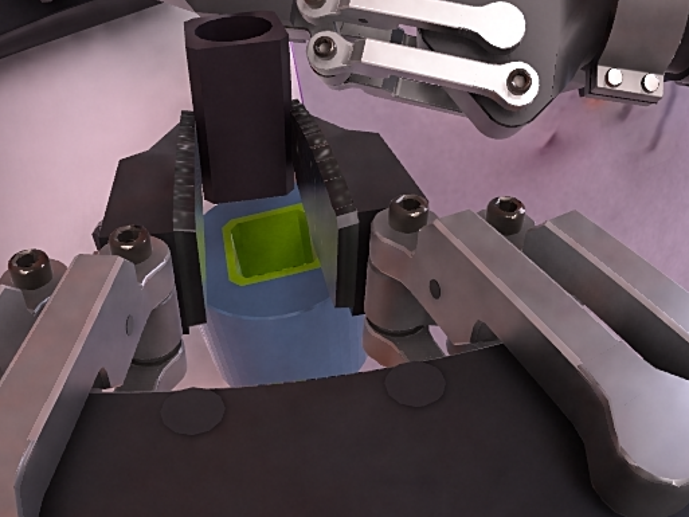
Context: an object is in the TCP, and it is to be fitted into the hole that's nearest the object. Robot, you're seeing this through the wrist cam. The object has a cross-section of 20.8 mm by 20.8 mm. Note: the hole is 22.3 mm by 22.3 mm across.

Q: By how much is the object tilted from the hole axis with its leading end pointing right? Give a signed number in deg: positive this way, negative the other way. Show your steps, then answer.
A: Leading end at [245, 181]
30 mm back along its center line: [236, 66]
If it were straight, that would be at [219, 72]
The difference has a component of 18.2 px right
At about 4.63 px/mm, that's 18.2 / 4.63 = 3.9 mm
Its back end leans asin(3.9 / 30) = 7° that way, so its leading end points left
Final answer: -7
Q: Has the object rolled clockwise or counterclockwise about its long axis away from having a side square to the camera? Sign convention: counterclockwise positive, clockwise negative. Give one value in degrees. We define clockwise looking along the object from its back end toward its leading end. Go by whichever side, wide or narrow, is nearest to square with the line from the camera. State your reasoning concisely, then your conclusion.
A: Across its leading end, its midline runs from [205, 186] to [286, 176]
Square to the camera, that would run from [205, 184] to [286, 178]
So it's rolled about 4° counterclockwise
Final answer: 4
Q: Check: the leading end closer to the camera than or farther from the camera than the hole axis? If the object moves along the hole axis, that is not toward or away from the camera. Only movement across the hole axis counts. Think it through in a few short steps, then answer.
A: Leading end at [245, 181], hole at [273, 242]
Gap along the axis ≈ 25.8 mm
Pushed straight in, it lands at [263, 255]
Its miss has a component of 10.6 px closer to the camera
Scale that way ≈ 2.54 px/mm
Offset = 10.6 / 2.54 = 4.2 mm
Final answer: Closer
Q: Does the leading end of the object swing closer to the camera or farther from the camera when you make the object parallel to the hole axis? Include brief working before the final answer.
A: Leading end at [245, 181]
30 mm back along its center line: [236, 66]
If it were straight, that would be at [219, 72]
The difference has a component of 3.0 px farther from the camera
At about 2.01 px/mm, that's 3.0 / 2.01 = 1.5 mm
Its back end leans asin(1.5 / 30) = 3° that way, so its leading end points closer to the camera
Final answer: Farther
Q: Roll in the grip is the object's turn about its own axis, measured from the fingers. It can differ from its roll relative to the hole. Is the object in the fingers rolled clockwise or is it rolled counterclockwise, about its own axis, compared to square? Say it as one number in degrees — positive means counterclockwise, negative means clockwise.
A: 1
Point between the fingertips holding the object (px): [239, 125]
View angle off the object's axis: 56°
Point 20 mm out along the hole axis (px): [261, 186]
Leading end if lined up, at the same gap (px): [257, 168]
